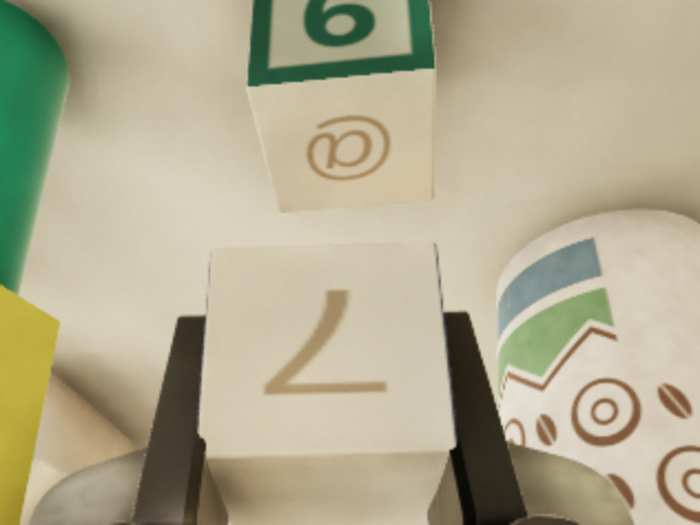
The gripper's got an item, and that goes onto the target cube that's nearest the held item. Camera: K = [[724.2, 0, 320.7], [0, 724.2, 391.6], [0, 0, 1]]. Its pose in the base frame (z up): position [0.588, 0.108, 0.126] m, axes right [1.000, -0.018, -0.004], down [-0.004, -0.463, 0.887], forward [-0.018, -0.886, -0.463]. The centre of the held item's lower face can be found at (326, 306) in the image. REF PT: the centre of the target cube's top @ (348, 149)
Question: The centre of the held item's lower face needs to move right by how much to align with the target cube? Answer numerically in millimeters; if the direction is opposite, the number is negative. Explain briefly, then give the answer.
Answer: Leading end at (326, 306), target cube at (348, 149)
Gap along the axis ≈ 34.0 mm
Pushed straight on, it lands at (326, 142)
Its miss has a component of 21.9 px left
Scale that way ≈ 5.78 px/mm
Offset = 21.9 / 5.78 = 3.8 mm
Answer: 3.8
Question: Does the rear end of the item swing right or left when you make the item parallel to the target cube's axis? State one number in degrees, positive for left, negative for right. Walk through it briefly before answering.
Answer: Leading end at (326, 306)
30 mm back along its center line: (329, 497)
If it were straight, that would be at (325, 496)
The difference has a component of 3.3 px right
At about 7.61 px/mm, that's 3.3 / 7.61 = 0.4 mm
Its rear end leans asin(0.4 / 30) = 1° that way, so its leading end points left
Answer: 1
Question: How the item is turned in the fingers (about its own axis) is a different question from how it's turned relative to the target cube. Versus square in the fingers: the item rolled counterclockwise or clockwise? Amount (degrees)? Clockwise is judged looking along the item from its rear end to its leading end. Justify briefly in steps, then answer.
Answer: Across its leading end, its midline runs from (226, 309) to (426, 303)
Square in the fingers, that would run from (226, 307) to (426, 304)
So it's rolled about 1° counterclockwise
Answer: 1° counterclockwise
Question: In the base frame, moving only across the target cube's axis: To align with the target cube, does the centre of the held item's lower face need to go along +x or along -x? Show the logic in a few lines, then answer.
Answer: Move right ≈ 3.8 mm, along [1.00, 0.01, 0.00]
Move to the far side ≈ 1.8 mm, along [0.01, -1.00, 0.00]
x: 3.8 × 1.0 + 1.8 × 0.01 = 3.8 mm
Answer: +x
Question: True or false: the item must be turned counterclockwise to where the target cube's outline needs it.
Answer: True
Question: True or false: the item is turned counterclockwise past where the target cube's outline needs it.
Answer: False
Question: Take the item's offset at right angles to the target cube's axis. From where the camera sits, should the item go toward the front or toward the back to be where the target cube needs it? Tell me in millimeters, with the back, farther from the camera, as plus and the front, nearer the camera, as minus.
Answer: +1.8 mm
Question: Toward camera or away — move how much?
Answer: 1.8 mm away from the camera.
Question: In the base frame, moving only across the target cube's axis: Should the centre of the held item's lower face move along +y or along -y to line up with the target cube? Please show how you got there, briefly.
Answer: Move right ≈ 3.8 mm, along [1.00, 0.01, 0.00]
Move to the far side ≈ 1.8 mm, along [0.01, -1.00, 0.00]
y: 3.8 × 0.01 + 1.8 × -1.0 = -1.8 mm
Answer: -y
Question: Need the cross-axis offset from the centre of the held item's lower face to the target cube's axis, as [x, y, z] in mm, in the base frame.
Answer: [3.8, -1.8, 0.0]
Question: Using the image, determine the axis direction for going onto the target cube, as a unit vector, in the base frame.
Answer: [0.00, 0.00, -1.00]
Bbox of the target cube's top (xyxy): [243, 66, 437, 215]
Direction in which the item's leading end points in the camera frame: [-0.01, -0.89, 0.46]
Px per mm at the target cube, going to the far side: 4.4
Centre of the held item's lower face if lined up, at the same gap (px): (351, 312)
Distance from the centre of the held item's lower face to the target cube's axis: 4.2 mm
